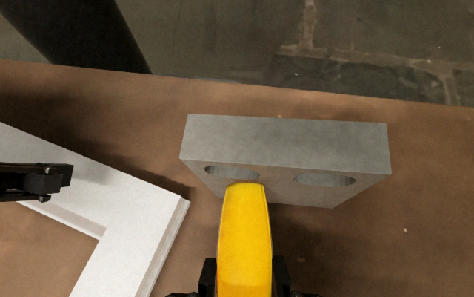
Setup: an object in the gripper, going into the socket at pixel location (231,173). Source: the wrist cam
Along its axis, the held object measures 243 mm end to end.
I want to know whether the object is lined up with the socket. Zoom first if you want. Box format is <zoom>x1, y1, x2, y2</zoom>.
<zoom>180, 97, 380, 297</zoom>
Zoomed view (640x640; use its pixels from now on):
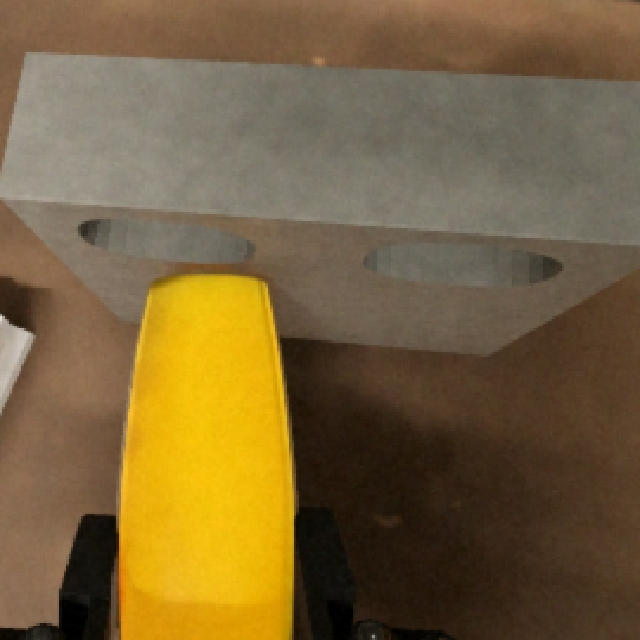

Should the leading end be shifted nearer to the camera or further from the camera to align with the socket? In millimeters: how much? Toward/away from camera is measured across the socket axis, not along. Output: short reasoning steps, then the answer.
Leading end at [208, 276], socket at [166, 242]
Gap along the axis ≈ 1.0 mm
Pushed straight in, it lands at [208, 272]
Its miss has a component of 24.3 px further from the camera
Scale that way ≈ 1.26 px/mm
Offset = 24.3 / 1.26 = 19.3 mm
=> nearer, 19.3 mm

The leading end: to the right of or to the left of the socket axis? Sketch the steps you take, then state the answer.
Leading end at [208, 276], socket at [166, 242]
Gap along the axis ≈ 1.0 mm
Pushed straight in, it lands at [208, 272]
Its miss has a component of 45.3 px to the right
Scale that way ≈ 5.16 px/mm
Offset = 45.3 / 5.16 = 8.8 mm
=> right

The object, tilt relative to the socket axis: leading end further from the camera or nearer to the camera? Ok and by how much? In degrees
further, 7°

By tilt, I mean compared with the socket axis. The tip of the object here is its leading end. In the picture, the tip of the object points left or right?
left

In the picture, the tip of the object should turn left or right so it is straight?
right
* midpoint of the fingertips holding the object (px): [204, 551]
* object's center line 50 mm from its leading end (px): [207, 548]
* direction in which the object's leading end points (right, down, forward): [0.02, -0.89, 0.46]
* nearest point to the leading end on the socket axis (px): [165, 247]
